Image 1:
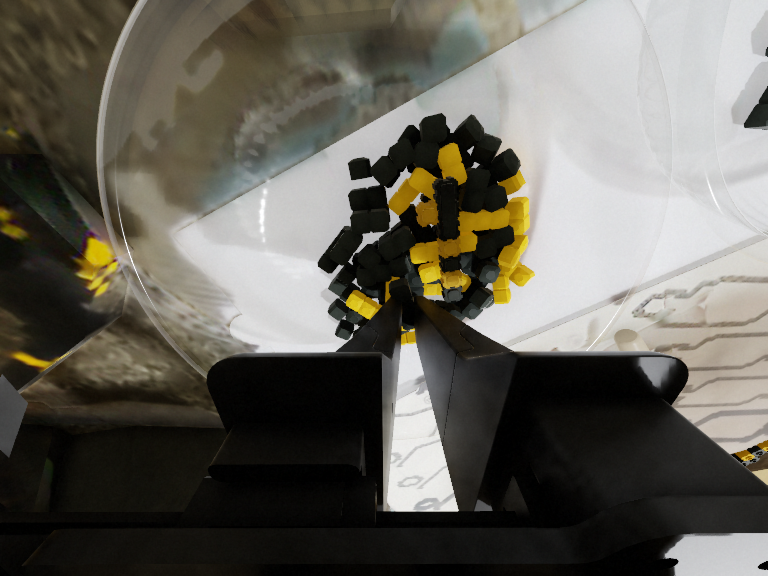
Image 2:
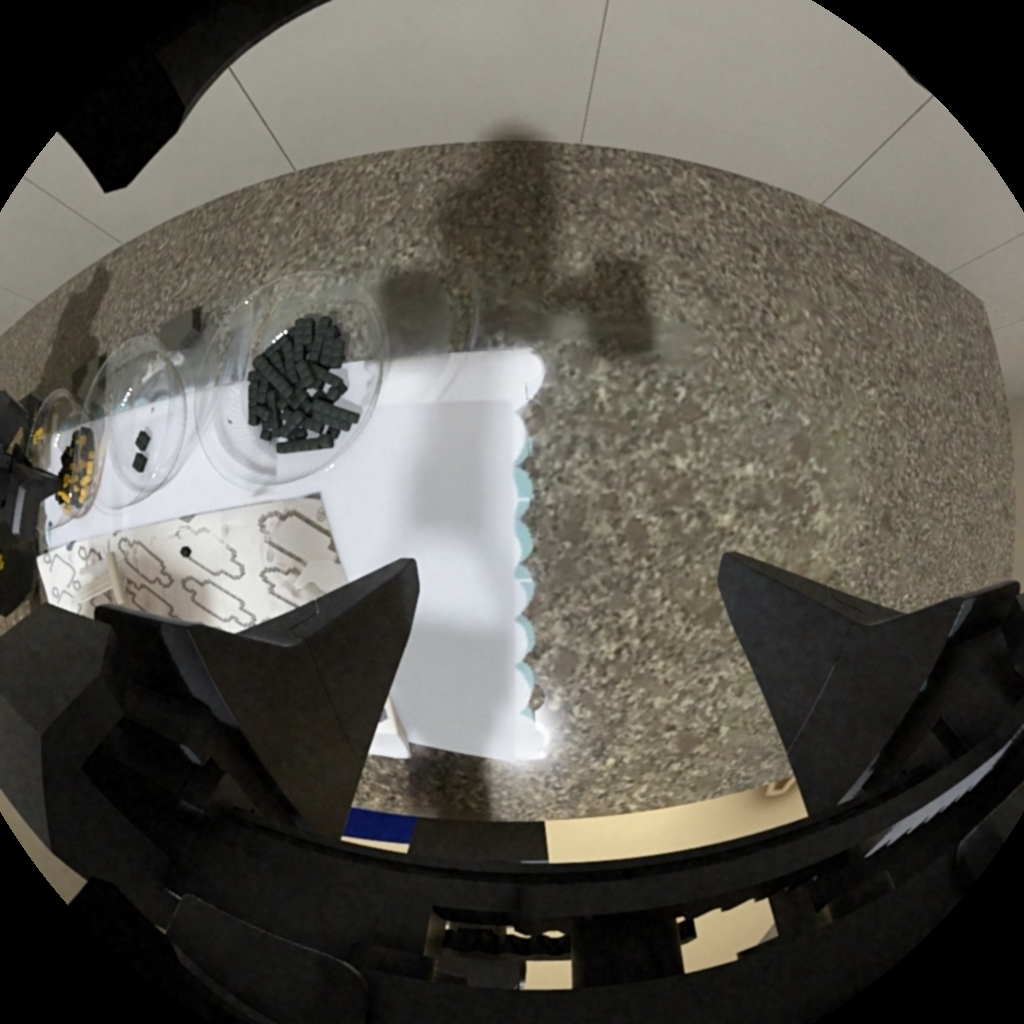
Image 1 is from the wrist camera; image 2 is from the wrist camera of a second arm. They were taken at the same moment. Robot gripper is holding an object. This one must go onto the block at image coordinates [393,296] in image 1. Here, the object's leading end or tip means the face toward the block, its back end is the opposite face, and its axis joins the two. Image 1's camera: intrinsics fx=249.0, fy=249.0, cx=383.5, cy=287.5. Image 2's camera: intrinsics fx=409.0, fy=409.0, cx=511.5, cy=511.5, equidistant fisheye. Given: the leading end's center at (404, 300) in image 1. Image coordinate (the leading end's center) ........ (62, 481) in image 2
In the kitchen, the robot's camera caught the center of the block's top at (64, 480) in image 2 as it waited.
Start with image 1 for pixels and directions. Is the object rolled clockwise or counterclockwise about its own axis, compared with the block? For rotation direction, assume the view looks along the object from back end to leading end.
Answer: Counterclockwise
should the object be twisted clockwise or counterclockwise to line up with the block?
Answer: clockwise
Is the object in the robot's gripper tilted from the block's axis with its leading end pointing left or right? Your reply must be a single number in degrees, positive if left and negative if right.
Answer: 0
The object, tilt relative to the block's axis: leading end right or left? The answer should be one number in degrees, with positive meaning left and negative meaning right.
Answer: 0
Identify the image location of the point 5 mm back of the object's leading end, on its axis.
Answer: (405, 306)
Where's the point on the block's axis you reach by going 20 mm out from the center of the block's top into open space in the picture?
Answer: (395, 320)
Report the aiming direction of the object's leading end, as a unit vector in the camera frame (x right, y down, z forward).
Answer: [0.00, -0.49, 0.87]
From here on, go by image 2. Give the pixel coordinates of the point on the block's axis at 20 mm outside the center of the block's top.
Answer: (51, 480)
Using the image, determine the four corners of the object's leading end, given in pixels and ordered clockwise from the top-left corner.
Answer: (61, 471), (64, 471), (63, 491), (60, 491)
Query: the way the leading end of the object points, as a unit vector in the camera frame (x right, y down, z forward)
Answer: [0.01, -0.02, 1.00]
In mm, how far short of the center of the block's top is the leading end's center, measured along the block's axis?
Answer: 5.0 mm
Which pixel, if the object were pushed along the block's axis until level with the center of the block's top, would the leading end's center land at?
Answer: (65, 481)
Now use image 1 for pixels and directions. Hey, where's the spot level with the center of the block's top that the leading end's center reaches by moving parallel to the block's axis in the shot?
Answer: (403, 295)
